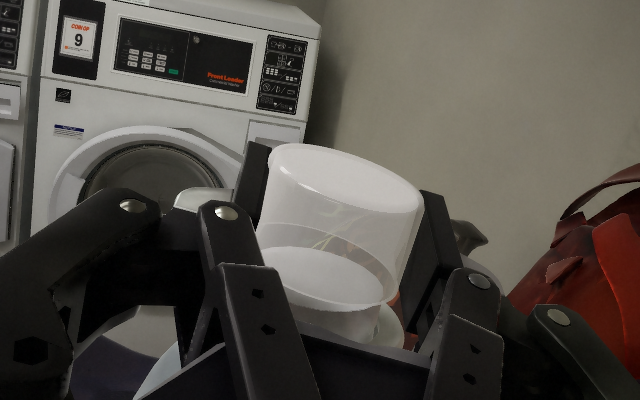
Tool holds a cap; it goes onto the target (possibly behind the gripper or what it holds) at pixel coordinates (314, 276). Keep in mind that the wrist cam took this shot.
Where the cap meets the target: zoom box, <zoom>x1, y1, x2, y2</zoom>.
<zoom>200, 150, 440, 390</zoom>
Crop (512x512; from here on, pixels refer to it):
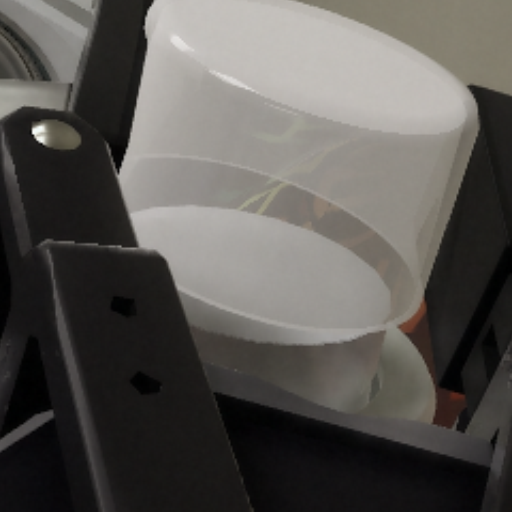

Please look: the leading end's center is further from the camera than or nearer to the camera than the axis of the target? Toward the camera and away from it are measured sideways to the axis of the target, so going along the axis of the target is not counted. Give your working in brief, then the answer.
Leading end at (255, 237), target at (244, 268)
Gap along the axis ≈ 6.5 mm
Pushed straight on, it lands at (245, 282)
Its miss has a component of 12.6 px nearer to the camera
Scale that way ≈ 3.17 px/mm
Offset = 12.6 / 3.17 = 4.0 mm
=> nearer

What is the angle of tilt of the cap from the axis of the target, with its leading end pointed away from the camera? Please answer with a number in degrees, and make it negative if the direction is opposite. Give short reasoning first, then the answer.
If it were straight, the cap would be seen about 67° from end-on
It's seen about 67° from end-on
Its back end leans 67 - 67 = 0°
=> 0

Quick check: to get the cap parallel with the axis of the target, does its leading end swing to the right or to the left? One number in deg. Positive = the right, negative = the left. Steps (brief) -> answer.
Leading end at (255, 237)
20 mm back along its center line: (303, 97)
If it were straight, that would be at (287, 93)
The difference has a component of 16.4 px to the right
At about 8.01 px/mm, that's 16.4 / 8.01 = 2.0 mm
Its back end leans asin(2.0 / 20) = 6° that way, so its leading end points to the left
=> 6

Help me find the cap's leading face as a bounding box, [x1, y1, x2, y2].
[82, 156, 423, 333]

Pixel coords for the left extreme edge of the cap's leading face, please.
(85, 181)

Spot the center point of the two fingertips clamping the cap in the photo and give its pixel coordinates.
(286, 97)

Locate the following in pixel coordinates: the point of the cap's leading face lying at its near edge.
(237, 315)

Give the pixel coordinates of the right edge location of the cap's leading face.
(424, 292)
